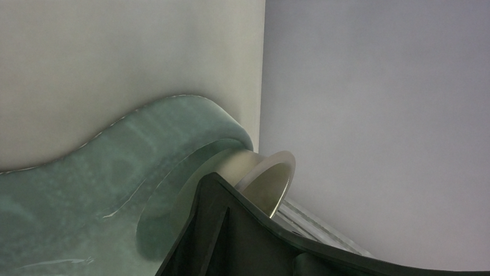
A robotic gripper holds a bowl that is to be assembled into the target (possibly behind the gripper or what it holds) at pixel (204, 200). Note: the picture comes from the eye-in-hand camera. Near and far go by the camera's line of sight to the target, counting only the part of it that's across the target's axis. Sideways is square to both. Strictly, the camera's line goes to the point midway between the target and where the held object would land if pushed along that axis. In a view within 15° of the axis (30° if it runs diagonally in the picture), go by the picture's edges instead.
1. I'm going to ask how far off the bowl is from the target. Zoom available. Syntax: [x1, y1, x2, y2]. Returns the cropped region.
[50, 16, 310, 276]
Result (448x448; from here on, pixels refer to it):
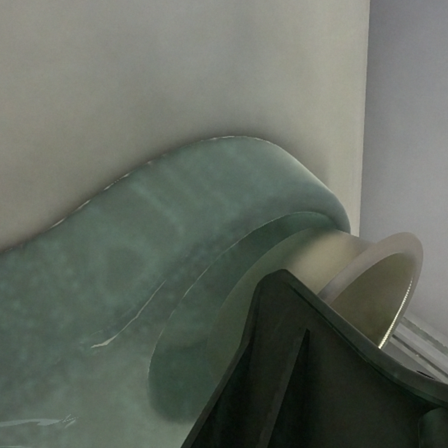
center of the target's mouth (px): (266, 317)
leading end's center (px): (283, 302)
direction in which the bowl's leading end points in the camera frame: [-0.74, -0.47, 0.49]
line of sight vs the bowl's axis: 63°
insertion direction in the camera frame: [-0.75, -0.44, 0.49]
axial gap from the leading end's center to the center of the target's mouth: 2.3 mm
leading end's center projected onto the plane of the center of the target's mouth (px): (280, 299)

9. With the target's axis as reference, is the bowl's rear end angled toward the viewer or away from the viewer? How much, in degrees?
away, 1°

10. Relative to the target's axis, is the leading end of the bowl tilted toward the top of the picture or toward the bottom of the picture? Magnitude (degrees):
up, 1°

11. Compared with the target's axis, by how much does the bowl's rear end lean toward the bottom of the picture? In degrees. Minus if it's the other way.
1

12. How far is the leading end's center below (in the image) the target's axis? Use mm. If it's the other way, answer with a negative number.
-11.4

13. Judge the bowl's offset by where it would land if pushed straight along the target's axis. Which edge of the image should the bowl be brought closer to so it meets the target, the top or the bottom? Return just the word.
bottom
